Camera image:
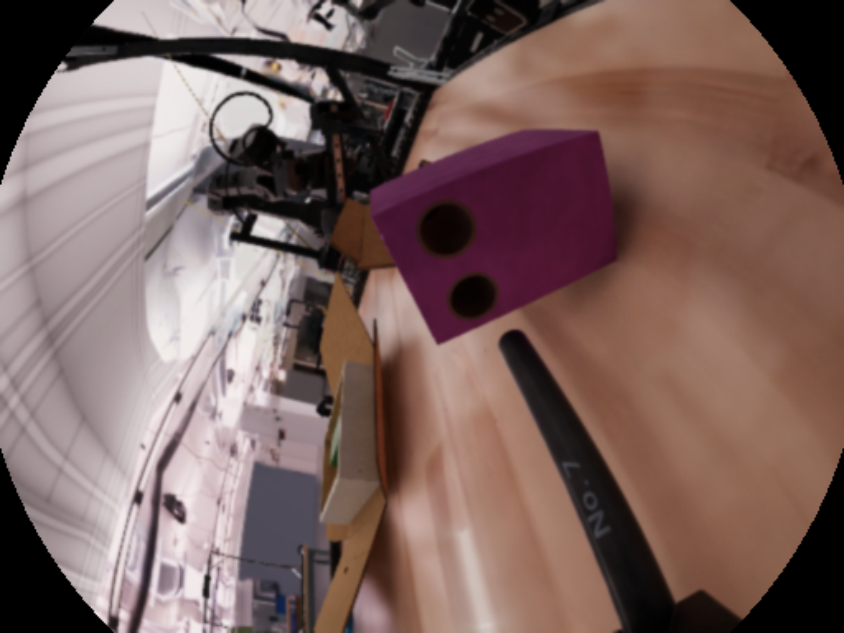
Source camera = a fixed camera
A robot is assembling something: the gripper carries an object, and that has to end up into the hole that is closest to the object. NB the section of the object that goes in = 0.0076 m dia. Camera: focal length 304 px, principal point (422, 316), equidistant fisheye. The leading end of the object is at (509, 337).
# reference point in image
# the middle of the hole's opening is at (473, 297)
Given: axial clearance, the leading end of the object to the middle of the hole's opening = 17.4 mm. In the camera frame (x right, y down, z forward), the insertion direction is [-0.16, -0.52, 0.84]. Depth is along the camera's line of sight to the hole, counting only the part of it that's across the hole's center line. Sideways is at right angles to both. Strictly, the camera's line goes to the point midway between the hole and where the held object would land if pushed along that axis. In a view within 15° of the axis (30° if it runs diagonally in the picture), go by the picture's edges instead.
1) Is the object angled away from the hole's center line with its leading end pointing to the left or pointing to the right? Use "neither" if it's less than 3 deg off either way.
neither
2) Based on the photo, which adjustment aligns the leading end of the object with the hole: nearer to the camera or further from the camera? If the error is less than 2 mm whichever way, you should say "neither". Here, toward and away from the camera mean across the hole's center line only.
Nearer
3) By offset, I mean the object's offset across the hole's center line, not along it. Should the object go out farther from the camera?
No
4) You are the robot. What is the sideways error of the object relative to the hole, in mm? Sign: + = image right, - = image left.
+2.0 mm
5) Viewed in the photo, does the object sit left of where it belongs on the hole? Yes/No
No
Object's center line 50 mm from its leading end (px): (618, 542)
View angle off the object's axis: 43.2 deg
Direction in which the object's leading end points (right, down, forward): [-0.13, -0.53, 0.84]
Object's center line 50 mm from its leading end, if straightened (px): (626, 538)
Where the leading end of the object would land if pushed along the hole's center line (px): (485, 302)
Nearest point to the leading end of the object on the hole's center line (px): (496, 333)
